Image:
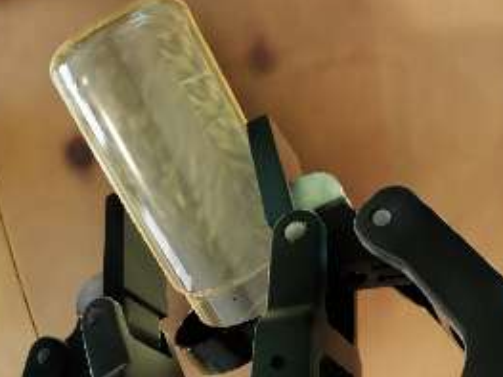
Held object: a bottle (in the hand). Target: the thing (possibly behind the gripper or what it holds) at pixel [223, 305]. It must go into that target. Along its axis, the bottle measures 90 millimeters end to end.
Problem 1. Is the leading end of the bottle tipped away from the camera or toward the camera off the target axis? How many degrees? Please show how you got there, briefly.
If it were straight, the bottle would be seen about 71° from end-on
It's seen about 65° from end-on
Its rear end leans 71 - 65 = 6° toward the camera, so its leading end points away from the camera
Answer: away, 6°
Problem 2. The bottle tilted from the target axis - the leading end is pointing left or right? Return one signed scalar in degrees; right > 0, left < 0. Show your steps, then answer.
Leading end at [254, 285]
50 mm back along its center line: [175, 145]
If it were straight, that would be at [157, 155]
The difference has a component of 19.0 px right
At about 3.42 px/mm, that's 19.0 / 3.42 = 5.6 mm
Its rear end leans asin(5.6 / 50) = 6° that way, so its leading end points left
Answer: -6
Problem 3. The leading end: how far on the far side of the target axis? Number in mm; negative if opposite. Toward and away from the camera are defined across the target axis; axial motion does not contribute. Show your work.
Leading end at [254, 285], target at [223, 305]
Gap along the axis ≈ 4.7 mm
Pushed straight in, it lands at [262, 296]
Its miss has a component of 17.1 px toward the camera
Scale that way ≈ 1.02 px/mm
Offset = 17.1 / 1.02 = 16.8 mm
Answer: -16.8
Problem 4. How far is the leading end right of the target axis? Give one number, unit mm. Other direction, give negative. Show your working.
Leading end at [254, 285], target at [223, 305]
Gap along the axis ≈ 4.7 mm
Pushed straight in, it lands at [262, 296]
Its miss has a component of 36.1 px right
Scale that way ≈ 3.01 px/mm
Offset = 36.1 / 3.01 = 12.0 mm
Answer: 12.0
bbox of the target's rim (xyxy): [175, 266, 273, 346]
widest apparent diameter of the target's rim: 119 px
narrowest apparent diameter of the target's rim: 39 px
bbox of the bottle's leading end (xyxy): [198, 248, 312, 326]
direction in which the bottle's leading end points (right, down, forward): [0.45, 0.85, 0.27]
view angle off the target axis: 71°
